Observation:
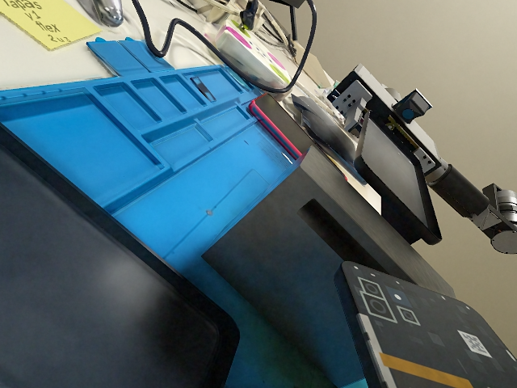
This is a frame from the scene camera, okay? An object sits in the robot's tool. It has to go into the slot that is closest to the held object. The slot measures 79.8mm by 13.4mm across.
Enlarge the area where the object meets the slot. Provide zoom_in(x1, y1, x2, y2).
zoom_in(197, 68, 517, 388)
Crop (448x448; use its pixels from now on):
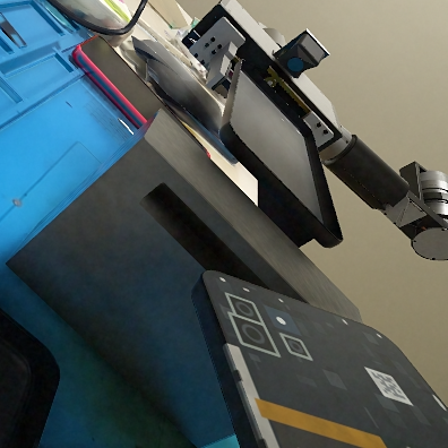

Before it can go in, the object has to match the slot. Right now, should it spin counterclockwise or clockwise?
clockwise

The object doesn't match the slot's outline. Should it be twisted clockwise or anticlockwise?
clockwise

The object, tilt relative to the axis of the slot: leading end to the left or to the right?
Left

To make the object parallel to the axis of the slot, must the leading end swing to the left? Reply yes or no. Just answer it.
No

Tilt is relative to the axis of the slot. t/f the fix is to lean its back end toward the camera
true

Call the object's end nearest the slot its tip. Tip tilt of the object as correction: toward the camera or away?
As correction, the tip should be tilted 4° away from the camera.
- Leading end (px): (288, 306)
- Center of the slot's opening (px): (223, 265)
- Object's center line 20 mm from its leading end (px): (316, 353)
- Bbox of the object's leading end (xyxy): [195, 266, 376, 343]
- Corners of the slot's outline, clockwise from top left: (137, 202), (162, 181), (310, 329), (280, 344)
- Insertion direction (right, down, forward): [0.30, -0.39, 0.87]
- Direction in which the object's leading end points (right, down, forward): [-0.01, -0.43, 0.90]
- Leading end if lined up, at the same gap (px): (221, 299)
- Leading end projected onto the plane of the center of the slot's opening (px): (284, 271)
